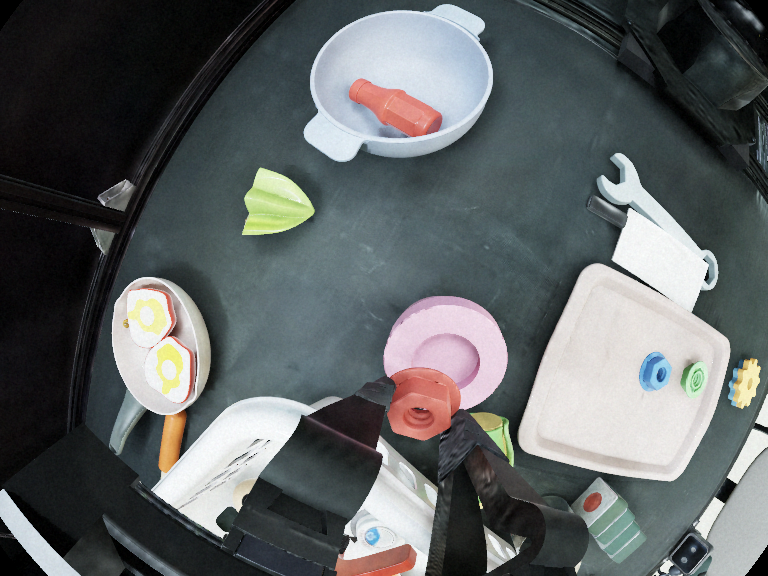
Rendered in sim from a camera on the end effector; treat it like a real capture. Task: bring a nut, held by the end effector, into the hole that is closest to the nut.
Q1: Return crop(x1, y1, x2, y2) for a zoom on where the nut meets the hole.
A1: crop(330, 260, 540, 470)
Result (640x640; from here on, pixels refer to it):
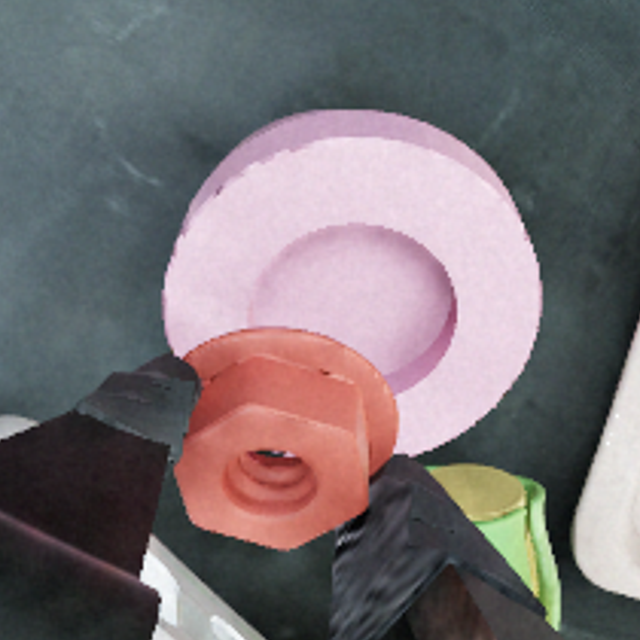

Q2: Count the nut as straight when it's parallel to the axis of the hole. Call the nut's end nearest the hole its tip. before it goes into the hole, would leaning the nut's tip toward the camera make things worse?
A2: yes

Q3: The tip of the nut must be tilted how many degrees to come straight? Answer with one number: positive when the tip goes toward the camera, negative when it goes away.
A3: -5°

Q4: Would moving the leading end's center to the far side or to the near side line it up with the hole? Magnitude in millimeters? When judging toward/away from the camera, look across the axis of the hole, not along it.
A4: far side, 0.6 mm
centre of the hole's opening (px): [352, 319]
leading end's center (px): [276, 421]
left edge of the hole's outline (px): [247, 317]
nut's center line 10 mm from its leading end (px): [270, 470]
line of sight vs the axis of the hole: 30 deg
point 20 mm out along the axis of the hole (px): [354, 385]
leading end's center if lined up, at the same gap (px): [355, 426]
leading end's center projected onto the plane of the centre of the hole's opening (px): [286, 314]
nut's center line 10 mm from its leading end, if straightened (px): [271, 465]
